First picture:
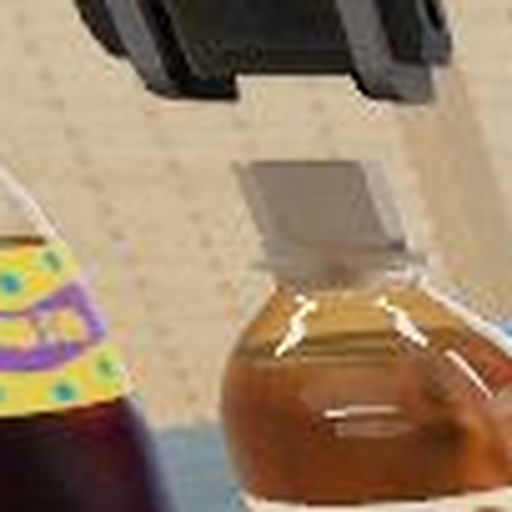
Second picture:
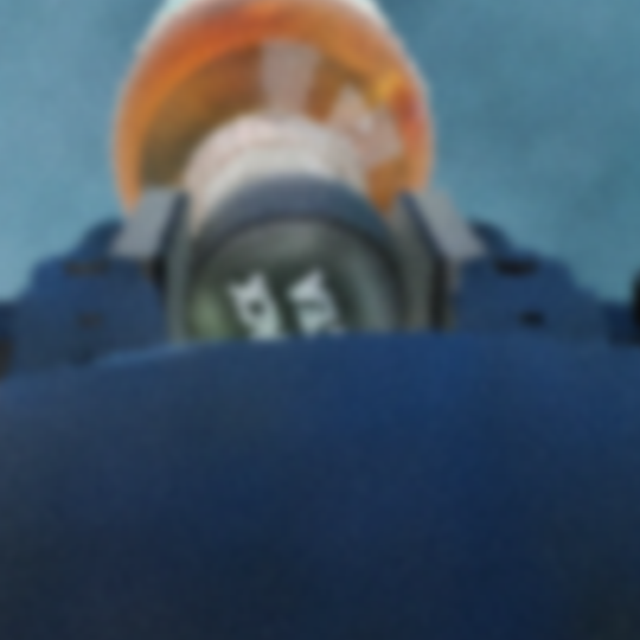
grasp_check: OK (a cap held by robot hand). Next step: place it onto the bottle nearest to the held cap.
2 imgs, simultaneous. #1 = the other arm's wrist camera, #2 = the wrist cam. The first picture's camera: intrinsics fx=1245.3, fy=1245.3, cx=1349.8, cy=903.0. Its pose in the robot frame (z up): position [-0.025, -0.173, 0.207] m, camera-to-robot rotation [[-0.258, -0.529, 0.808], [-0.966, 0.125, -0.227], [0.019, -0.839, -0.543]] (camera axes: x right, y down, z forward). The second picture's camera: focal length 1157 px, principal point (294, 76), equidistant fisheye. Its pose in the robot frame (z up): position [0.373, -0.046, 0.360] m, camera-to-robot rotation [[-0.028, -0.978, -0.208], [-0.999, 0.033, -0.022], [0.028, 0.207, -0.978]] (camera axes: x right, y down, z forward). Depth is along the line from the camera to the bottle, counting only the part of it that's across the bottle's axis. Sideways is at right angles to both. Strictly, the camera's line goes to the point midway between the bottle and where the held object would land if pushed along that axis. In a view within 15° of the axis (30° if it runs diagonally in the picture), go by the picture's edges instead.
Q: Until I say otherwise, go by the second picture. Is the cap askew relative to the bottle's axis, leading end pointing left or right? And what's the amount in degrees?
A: 1 degree right
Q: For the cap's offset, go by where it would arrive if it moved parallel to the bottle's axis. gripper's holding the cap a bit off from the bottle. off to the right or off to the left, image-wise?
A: to the right
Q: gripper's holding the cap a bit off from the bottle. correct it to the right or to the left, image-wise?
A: to the left
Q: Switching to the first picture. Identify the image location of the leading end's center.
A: (290, 74)
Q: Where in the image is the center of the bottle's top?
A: (306, 161)
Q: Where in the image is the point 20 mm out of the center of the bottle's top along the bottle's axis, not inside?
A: (260, 40)
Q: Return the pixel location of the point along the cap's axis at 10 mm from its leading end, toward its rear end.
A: (265, 12)
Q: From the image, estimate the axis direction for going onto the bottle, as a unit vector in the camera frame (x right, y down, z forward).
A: [-0.02, 0.84, 0.54]
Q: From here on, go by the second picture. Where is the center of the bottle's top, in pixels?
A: (276, 242)
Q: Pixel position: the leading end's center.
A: (294, 270)
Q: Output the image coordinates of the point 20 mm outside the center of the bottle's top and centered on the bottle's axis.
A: (278, 291)
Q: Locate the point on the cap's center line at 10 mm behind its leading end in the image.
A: (294, 299)
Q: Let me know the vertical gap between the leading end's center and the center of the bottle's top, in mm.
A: 15
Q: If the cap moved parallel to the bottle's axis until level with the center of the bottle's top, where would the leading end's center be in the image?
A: (291, 235)
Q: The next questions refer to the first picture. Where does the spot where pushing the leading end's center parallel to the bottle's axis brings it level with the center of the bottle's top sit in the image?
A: (322, 161)
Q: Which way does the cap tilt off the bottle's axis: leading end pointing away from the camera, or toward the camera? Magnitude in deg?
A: 1 degree away
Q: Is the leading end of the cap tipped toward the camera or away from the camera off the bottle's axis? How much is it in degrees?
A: 1 degree away
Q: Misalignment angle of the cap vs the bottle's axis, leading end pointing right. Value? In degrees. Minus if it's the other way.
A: 2
